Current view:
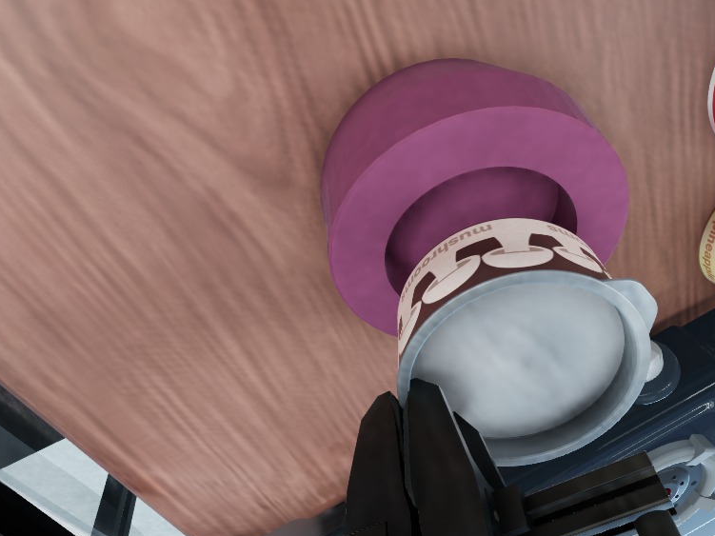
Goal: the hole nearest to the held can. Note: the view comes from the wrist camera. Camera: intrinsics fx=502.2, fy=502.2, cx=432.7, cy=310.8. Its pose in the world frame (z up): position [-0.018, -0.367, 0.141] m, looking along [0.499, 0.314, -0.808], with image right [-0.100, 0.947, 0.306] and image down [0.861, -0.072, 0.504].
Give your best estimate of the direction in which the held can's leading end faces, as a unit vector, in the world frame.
[-0.06, 0.22, -0.97]

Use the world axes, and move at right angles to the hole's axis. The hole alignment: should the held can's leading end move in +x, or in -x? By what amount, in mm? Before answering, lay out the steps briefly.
Move right ≈ 0.8 mm, along [-0.45, 0.87, 0.22]
Move away from the camera ≈ -1.4 mm, along [0.84, 0.49, -0.23]
x: 0.8 × -0.45 + -1.4 × 0.84 = -1.5 mm
Answer: -x, 1.5 mm

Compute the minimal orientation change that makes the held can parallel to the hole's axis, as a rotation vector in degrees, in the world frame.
[-8, 14, 4]

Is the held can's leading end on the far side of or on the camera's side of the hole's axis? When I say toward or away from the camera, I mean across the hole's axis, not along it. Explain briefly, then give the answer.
Leading end at (502, 313), hole at (482, 252)
Gap along the axis ≈ 27.0 mm
Pushed straight in, it lands at (480, 255)
Its miss has a component of 2.7 px away from the camera
Scale that way ≈ 2.01 px/mm
Offset = 2.7 / 2.01 = 1.3 mm
Answer: far side

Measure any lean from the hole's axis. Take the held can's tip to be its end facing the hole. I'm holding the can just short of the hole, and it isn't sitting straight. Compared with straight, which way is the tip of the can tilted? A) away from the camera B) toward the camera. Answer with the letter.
A

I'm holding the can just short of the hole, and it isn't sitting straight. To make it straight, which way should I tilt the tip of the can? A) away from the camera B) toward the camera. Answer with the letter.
B

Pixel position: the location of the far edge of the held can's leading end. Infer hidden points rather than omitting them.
(528, 384)

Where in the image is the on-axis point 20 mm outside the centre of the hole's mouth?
(497, 294)

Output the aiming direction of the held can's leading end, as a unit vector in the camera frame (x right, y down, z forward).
[-0.08, -0.56, 0.83]

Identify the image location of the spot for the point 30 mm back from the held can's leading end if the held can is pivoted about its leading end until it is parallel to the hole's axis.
(532, 395)

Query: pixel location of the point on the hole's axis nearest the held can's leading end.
(503, 310)

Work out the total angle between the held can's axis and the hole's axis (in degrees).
16°
